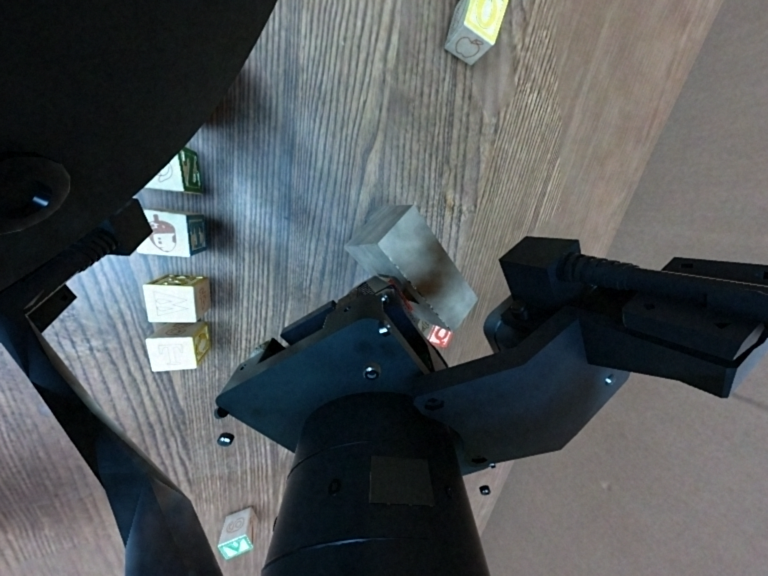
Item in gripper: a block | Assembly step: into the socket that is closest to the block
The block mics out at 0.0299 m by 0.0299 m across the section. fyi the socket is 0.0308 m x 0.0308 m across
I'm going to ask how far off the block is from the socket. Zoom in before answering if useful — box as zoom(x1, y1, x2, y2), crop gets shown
zoom(360, 240, 460, 340)
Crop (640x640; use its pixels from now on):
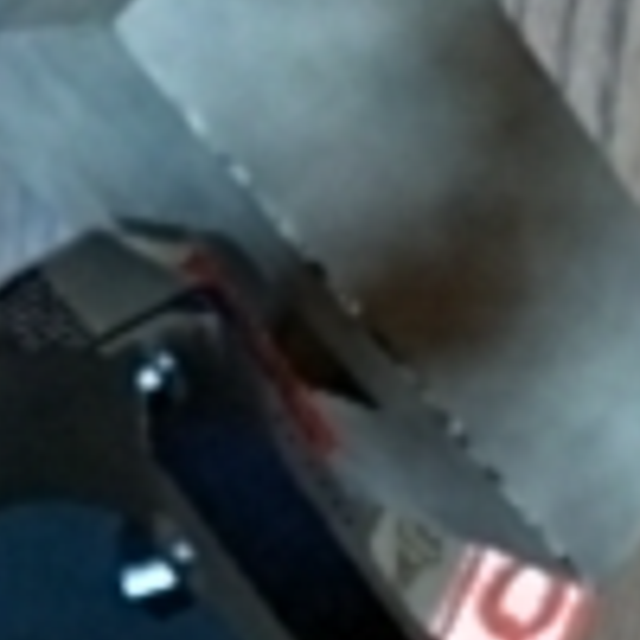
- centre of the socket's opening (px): [239, 309]
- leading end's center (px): [219, 331]
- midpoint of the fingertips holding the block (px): [94, 397]
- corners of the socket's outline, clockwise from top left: [104, 212], [229, 234], [386, 413], [247, 368]
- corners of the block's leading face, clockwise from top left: [102, 228], [199, 241], [350, 446], [236, 404]
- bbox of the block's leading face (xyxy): [102, 228, 350, 446]
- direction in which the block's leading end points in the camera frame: [0.73, -0.65, 0.23]
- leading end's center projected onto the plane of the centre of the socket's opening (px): [244, 302]
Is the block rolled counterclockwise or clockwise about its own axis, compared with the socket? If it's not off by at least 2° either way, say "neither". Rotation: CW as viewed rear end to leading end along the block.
counterclockwise
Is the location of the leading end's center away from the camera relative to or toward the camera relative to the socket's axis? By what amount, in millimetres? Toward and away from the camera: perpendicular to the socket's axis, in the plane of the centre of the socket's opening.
Unclear from this view: somewhere between 9.0 mm toward and 4.0 mm away. I'd look again from closer, or from another side.
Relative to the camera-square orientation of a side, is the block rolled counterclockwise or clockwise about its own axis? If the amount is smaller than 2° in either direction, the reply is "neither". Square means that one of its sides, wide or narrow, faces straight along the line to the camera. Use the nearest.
clockwise
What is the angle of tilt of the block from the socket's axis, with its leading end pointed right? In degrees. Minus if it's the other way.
7
